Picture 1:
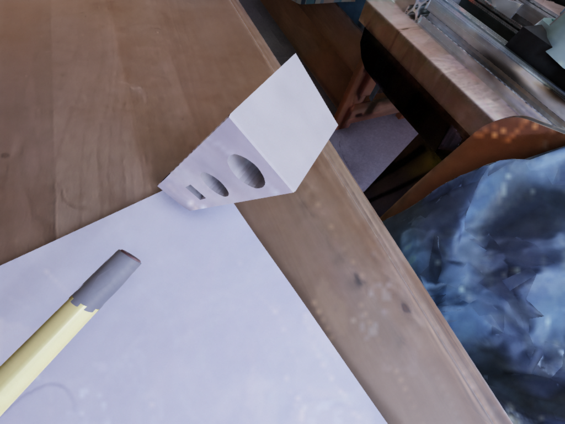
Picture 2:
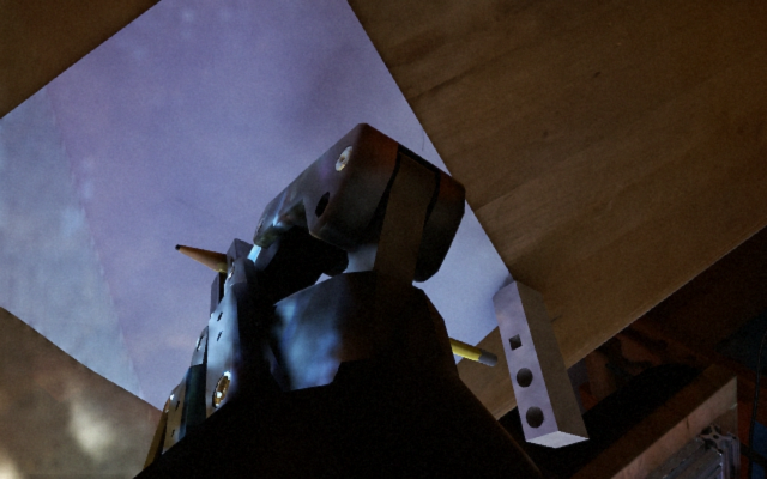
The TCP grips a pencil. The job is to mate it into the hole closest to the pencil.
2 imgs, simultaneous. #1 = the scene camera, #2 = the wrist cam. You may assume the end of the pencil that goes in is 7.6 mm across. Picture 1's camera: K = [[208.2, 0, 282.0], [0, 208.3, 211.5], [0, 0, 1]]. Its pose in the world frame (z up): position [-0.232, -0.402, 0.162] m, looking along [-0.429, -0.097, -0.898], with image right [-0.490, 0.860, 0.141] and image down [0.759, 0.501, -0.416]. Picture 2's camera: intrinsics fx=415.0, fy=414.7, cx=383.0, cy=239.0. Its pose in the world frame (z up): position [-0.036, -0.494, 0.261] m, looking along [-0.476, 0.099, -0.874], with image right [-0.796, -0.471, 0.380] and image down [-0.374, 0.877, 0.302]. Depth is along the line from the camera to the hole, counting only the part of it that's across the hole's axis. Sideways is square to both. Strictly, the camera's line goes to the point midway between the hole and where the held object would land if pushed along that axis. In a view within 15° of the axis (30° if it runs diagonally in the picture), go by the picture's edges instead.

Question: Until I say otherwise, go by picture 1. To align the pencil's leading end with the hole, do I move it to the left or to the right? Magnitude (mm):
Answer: 4.1 mm right

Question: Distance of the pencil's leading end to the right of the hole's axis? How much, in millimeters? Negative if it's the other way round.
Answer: -4.1

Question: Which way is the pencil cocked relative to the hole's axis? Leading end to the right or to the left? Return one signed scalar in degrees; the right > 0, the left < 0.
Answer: 0.7

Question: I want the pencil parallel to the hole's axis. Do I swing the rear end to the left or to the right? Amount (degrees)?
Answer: 0.7° right
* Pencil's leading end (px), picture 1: [131, 255]
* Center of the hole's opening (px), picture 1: [214, 185]
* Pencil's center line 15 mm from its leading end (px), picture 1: [84, 304]
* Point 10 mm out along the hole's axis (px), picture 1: [196, 205]
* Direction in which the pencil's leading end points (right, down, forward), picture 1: [0.50, -0.75, 0.44]
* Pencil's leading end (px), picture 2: [493, 360]
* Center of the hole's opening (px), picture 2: [524, 377]
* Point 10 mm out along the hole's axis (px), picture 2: [513, 373]
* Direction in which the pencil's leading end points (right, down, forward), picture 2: [0.79, 0.38, 0.49]
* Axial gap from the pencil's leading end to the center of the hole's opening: 32.5 mm
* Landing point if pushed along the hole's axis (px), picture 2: [528, 372]
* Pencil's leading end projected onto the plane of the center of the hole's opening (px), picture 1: [204, 177]
